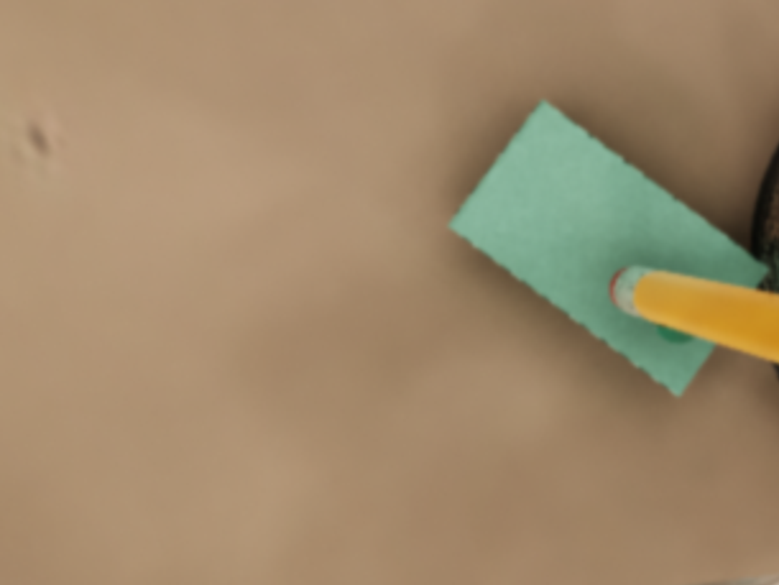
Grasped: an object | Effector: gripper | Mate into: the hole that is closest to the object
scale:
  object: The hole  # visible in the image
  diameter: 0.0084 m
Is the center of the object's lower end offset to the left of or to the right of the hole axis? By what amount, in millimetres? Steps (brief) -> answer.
Leading end at [629, 288], hole at [679, 316]
Gap along the axis ≈ 2.1 mm
Pushed straight in, it lands at [628, 287]
Its miss has a component of 51.3 px to the left
Scale that way ≈ 6.27 px/mm
Offset = 51.3 / 6.27 = 8.2 mm
Answer: Left, 8.2 mm

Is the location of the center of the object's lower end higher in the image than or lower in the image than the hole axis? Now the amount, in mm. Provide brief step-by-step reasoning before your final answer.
Leading end at [629, 288], hole at [679, 316]
Gap along the axis ≈ 2.1 mm
Pushed straight in, it lands at [628, 287]
Its miss has a component of 30.1 px toward the top of the picture
Scale that way ≈ 6.41 px/mm
Offset = 30.1 / 6.41 = 4.7 mm
Answer: Higher, 4.7 mm

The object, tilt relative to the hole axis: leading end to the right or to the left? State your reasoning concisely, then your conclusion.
Leading end at [629, 288]
50 mm back along its center line: [724, 313]
If it were straight, that would be at [661, 327]
The difference has a component of 63.6 px to the right
At about 7.89 px/mm, that's 63.6 / 7.89 = 8.1 mm
Its tail end leans asin(8.1 / 50) = 9° that way, so its leading end points to the left
Answer: Left

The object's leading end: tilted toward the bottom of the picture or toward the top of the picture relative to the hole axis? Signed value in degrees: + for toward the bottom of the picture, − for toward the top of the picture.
+2

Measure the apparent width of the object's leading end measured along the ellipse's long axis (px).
43 px

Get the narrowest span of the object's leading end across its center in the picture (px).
41 px

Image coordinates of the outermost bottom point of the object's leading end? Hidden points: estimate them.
[629, 310]

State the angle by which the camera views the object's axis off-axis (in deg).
14°
